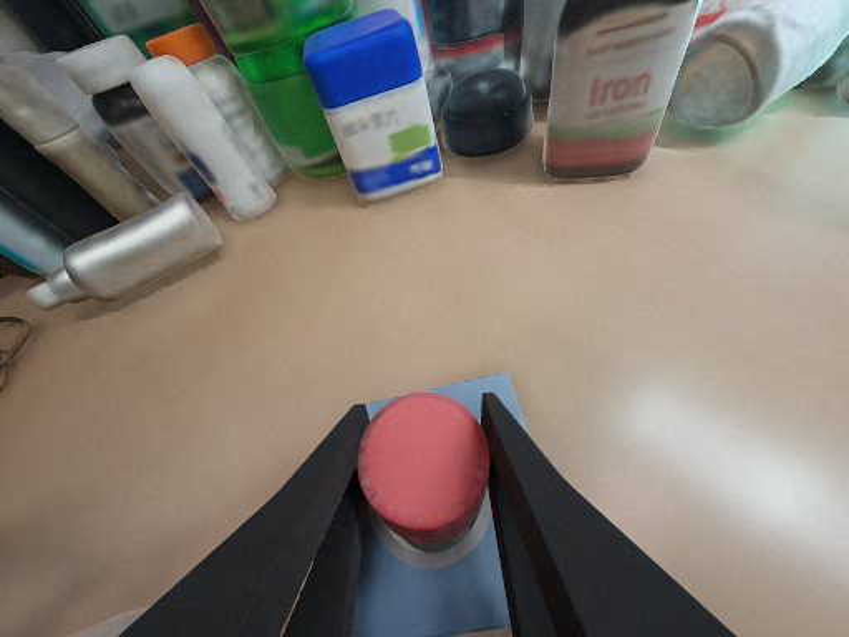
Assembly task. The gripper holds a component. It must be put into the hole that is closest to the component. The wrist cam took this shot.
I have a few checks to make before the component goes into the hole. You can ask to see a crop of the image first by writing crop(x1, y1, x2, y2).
crop(300, 330, 560, 590)
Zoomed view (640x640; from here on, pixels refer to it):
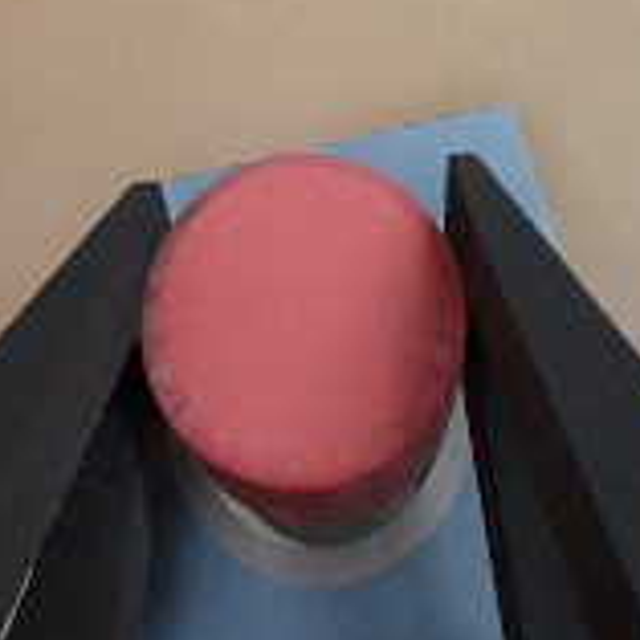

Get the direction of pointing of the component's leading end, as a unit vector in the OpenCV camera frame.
[0.08, 0.66, 0.75]

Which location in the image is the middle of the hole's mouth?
(315, 383)

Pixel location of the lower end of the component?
(312, 349)

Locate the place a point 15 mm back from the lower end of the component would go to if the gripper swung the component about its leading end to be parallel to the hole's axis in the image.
(278, 317)

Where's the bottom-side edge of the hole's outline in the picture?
(316, 548)

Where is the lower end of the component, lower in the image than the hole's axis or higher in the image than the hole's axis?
higher

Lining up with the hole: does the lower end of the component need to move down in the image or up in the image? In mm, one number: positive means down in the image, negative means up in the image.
0.8

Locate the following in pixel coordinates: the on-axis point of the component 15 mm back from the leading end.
(301, 304)

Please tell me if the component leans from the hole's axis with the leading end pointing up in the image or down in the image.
down

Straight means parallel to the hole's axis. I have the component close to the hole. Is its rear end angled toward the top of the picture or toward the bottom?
Top

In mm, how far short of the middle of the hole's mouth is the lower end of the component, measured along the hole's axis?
15.7 mm

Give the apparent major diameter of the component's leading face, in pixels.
314 px

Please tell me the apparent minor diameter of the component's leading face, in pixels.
289 px

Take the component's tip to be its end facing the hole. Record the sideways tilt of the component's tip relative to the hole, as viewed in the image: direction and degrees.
Left, 9°

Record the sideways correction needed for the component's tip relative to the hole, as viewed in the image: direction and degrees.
Right, 9°
